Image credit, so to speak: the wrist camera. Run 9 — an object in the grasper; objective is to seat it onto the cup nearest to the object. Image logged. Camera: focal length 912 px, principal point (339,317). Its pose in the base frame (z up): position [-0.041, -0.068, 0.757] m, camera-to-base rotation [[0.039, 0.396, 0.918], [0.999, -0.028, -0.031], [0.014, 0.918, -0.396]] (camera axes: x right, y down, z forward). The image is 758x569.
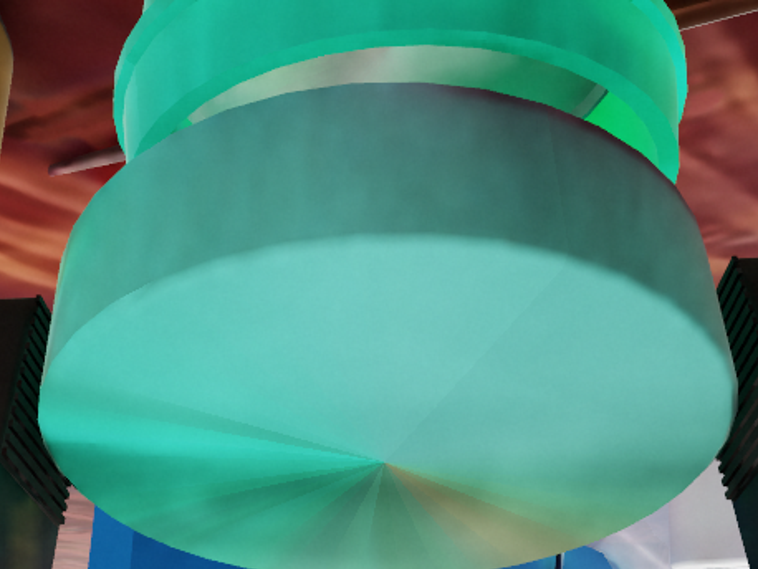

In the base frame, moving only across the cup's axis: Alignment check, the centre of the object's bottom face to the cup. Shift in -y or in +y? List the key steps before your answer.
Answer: Move right ≈ 2.6 mm, along [-0.03, 1.00, 0.00]
Move away from the camera ≈ -0.4 mm, along [1.00, 0.03, 0.00]
y: 2.6 × 1.0 + -0.4 × 0.03 = 2.6 mm
Answer: +y

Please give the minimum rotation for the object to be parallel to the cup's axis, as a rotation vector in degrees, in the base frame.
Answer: [0, 13, 0]

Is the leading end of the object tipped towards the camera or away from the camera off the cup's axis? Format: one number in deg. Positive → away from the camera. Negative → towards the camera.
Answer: 13

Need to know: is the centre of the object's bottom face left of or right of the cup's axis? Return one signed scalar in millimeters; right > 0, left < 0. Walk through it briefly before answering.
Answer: Leading end at (379,331), cup at (399,211)
Gap along the axis ≈ 14.2 mm
Pushed straight on, it lands at (375,214)
Its miss has a component of 23.6 px left
Scale that way ≈ 8.96 px/mm
Offset = 23.6 / 8.96 = 2.6 mm
Answer: -2.6

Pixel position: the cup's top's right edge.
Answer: (673,198)

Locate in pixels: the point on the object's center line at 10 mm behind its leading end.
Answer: (382,413)

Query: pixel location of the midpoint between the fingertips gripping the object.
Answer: (378,312)

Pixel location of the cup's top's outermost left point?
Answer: (134,223)

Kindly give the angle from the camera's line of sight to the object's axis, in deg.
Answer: 55

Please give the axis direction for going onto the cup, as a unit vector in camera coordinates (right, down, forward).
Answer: [-0.01, -0.92, 0.40]
